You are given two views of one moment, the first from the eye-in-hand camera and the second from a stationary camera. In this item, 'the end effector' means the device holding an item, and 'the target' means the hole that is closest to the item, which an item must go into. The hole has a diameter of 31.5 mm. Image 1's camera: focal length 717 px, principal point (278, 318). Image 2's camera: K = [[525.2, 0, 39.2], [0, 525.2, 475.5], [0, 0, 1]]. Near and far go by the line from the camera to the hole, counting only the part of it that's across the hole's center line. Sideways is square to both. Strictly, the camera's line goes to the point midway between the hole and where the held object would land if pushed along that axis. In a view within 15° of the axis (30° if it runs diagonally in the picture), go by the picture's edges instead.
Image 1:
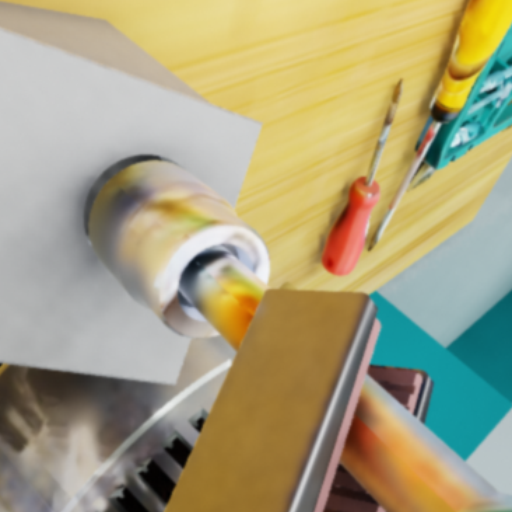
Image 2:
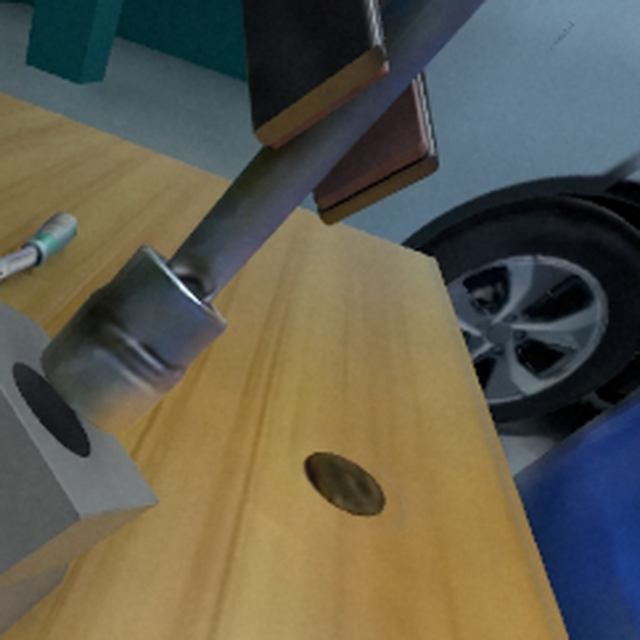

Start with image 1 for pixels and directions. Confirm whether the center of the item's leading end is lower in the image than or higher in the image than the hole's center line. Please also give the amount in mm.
1.7 mm higher
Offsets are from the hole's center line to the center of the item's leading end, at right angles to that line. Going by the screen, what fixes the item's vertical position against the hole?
Bring it lower
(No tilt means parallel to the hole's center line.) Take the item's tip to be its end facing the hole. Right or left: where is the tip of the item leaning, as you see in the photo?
left
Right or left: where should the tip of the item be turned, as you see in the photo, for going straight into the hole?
right
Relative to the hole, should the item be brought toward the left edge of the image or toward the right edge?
It should be brought toward the right edge.
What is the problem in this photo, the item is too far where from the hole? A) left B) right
A
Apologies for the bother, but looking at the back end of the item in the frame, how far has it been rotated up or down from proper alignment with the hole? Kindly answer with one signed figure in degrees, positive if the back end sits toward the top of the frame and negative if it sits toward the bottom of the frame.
-7°
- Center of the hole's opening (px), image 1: (145, 216)
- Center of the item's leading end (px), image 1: (147, 220)
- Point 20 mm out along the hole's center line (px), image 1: (169, 238)
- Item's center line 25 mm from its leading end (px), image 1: (193, 261)
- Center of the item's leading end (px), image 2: (84, 392)
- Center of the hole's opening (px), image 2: (53, 409)
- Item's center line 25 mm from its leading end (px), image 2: (152, 320)
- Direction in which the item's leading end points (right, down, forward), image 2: [-0.62, 0.62, 0.48]
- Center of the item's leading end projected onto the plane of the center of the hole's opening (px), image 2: (58, 413)
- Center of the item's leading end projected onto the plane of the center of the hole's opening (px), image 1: (137, 210)
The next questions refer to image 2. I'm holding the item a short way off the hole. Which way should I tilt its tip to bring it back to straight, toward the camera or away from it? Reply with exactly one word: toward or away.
toward
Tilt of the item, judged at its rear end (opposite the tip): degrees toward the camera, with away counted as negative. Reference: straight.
7°
